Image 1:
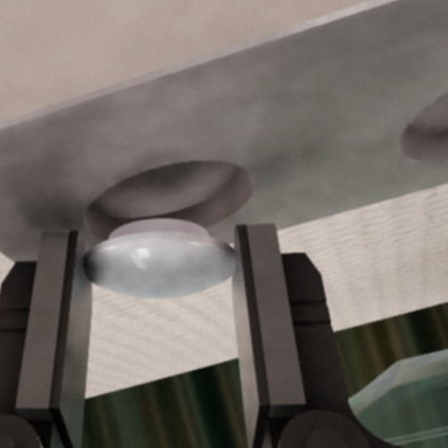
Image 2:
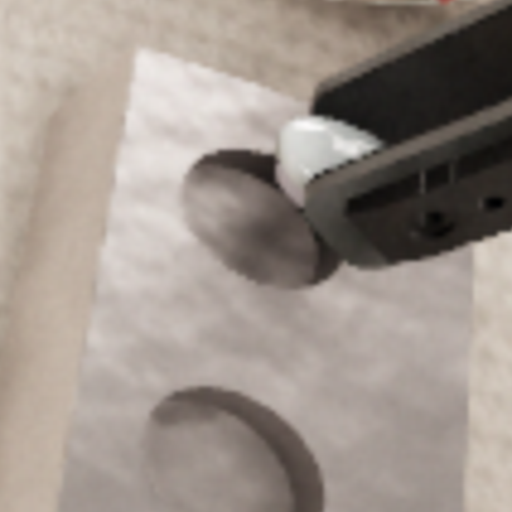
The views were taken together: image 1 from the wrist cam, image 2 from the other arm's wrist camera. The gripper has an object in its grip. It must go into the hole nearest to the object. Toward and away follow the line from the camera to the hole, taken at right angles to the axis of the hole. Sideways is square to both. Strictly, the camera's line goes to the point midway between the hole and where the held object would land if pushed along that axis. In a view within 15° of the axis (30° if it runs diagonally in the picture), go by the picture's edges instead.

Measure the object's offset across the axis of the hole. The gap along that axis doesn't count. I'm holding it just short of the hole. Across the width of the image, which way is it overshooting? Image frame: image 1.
To the left.
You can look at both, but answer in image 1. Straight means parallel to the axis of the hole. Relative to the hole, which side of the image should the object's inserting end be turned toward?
Left
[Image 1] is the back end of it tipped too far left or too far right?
left
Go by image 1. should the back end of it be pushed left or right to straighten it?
right
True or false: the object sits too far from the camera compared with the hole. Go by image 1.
False
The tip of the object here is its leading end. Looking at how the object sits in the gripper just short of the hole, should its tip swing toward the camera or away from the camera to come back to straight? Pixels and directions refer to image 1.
Its tip should swing 1.6° toward the camera.
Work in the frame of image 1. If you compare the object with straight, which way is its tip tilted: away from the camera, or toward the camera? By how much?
Away from the camera, 1.6 degrees
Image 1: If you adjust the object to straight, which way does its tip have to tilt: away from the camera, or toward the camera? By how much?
Toward the camera, 1.6 degrees
